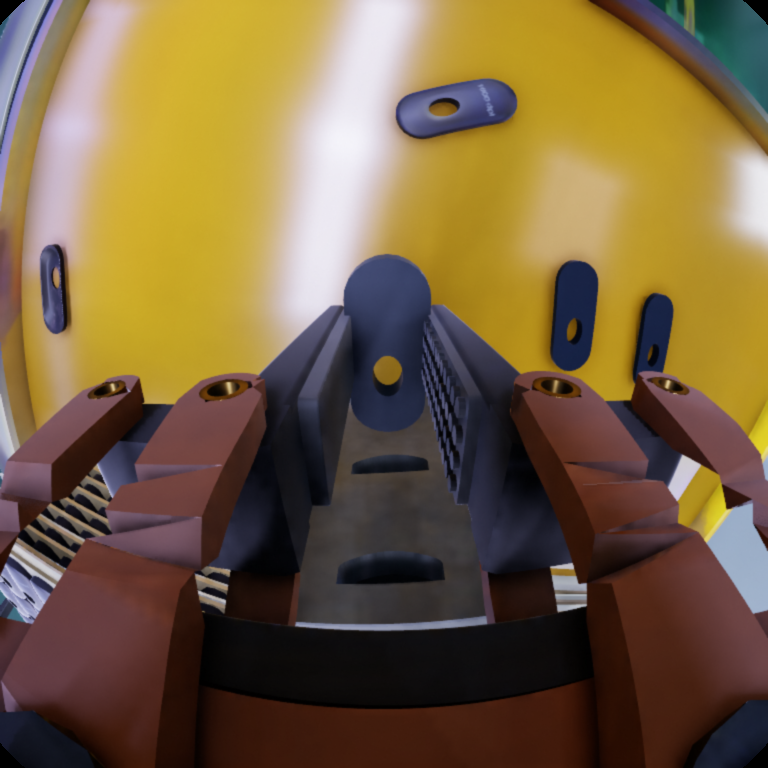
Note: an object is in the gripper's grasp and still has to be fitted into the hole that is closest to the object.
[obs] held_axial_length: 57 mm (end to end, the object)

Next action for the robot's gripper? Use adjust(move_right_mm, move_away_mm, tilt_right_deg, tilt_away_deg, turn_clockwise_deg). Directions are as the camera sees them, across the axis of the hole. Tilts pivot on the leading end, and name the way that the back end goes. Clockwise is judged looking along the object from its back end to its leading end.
adjust(-0.3, 1.8, -3, 10, 0)

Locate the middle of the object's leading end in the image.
(387, 426)

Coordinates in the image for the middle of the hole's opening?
(389, 463)

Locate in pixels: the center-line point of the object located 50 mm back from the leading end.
(387, 280)

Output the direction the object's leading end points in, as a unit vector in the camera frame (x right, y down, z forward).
[0.01, 0.83, 0.55]

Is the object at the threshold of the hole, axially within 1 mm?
No

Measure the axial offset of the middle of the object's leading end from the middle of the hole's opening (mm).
16.8 mm

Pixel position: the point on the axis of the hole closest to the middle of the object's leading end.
(386, 423)

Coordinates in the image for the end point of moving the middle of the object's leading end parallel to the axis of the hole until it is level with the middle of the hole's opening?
(391, 466)

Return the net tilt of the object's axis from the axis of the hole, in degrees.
11 degrees
